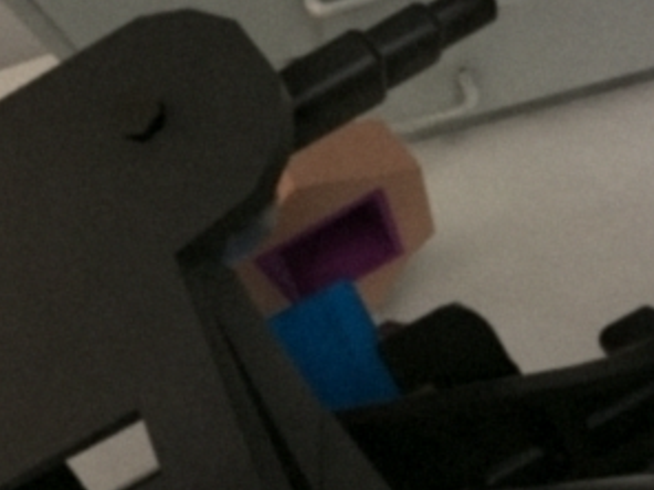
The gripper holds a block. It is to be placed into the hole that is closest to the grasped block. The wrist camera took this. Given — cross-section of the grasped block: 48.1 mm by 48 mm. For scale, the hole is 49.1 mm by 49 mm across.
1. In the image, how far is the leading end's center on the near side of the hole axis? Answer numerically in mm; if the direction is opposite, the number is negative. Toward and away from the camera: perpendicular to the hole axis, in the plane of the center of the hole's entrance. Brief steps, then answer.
Leading end at (303, 325), hole at (337, 256)
Gap along the axis ≈ 19.3 mm
Pushed straight in, it lands at (286, 287)
Its miss has a component of 4.3 px to the far side
Scale that way ≈ 1.22 px/mm
Offset = 4.3 / 1.22 = 3.5 mm
Answer: -3.5
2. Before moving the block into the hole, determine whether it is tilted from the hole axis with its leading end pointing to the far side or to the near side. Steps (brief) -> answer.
If it were straight, the block would be seen about 64° from end-on
It's seen about 69° from end-on
Its rear end leans 69 - 64 = 5° to the far side, so its leading end points to the near side
Answer: near side
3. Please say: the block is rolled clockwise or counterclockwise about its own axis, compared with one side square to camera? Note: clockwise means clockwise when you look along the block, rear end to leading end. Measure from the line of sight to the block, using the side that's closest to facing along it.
counterclockwise
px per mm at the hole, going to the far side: 1.2
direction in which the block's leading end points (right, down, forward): [-0.40, -0.72, 0.57]
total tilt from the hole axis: 5°
